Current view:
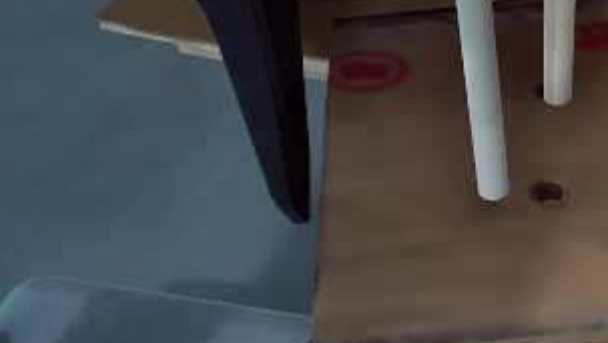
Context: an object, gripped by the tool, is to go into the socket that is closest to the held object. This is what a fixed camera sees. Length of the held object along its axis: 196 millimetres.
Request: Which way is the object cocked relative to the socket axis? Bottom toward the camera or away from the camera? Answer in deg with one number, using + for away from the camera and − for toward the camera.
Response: -9

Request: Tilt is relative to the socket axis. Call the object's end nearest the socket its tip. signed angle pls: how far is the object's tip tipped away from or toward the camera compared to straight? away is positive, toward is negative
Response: -9°

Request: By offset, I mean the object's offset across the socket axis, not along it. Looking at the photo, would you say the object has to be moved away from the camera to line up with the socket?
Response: Yes

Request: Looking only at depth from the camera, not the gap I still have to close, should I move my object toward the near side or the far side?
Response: Toward the far side.

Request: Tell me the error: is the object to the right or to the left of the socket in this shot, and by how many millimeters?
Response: To the left, 8.5 millimeters

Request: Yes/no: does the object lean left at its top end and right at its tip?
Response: no

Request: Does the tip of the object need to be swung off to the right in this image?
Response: Yes.

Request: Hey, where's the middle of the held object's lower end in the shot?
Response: (494,193)

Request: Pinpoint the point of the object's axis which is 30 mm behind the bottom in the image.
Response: (476,23)

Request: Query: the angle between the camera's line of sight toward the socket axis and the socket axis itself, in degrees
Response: 41°

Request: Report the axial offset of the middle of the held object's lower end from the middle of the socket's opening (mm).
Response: 3.1 mm

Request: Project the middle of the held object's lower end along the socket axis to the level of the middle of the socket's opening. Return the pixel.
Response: (496,206)
